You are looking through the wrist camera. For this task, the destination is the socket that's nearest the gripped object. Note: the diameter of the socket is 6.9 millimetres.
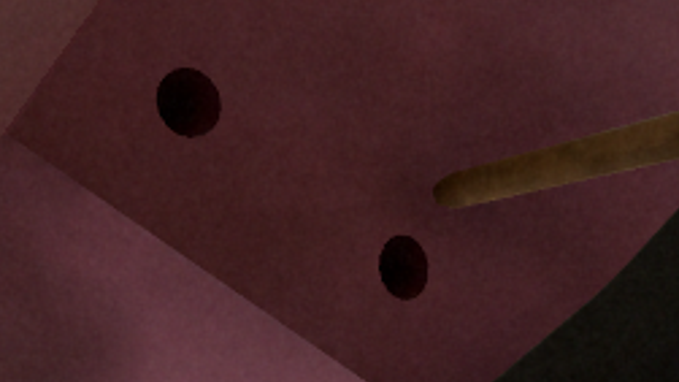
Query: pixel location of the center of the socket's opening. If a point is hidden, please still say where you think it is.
[404, 267]
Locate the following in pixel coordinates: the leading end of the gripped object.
[440, 194]
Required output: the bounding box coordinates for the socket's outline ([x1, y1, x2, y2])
[379, 235, 428, 299]
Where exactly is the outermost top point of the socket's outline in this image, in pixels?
[396, 235]
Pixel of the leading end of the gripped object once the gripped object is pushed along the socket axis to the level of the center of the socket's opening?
[429, 197]
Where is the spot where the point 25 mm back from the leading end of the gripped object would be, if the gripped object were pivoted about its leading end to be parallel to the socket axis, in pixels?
[609, 138]
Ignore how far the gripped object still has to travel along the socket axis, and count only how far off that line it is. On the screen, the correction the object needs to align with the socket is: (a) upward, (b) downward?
(b) downward
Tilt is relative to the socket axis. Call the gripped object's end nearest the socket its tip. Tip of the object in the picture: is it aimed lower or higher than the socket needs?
higher
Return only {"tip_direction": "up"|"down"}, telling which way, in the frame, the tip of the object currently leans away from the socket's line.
{"tip_direction": "up"}
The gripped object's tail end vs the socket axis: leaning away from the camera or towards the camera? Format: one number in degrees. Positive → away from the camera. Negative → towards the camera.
9
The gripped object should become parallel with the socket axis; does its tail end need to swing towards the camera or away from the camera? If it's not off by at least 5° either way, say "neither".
Towards
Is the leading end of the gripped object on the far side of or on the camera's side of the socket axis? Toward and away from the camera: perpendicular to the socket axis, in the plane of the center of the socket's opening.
Far side
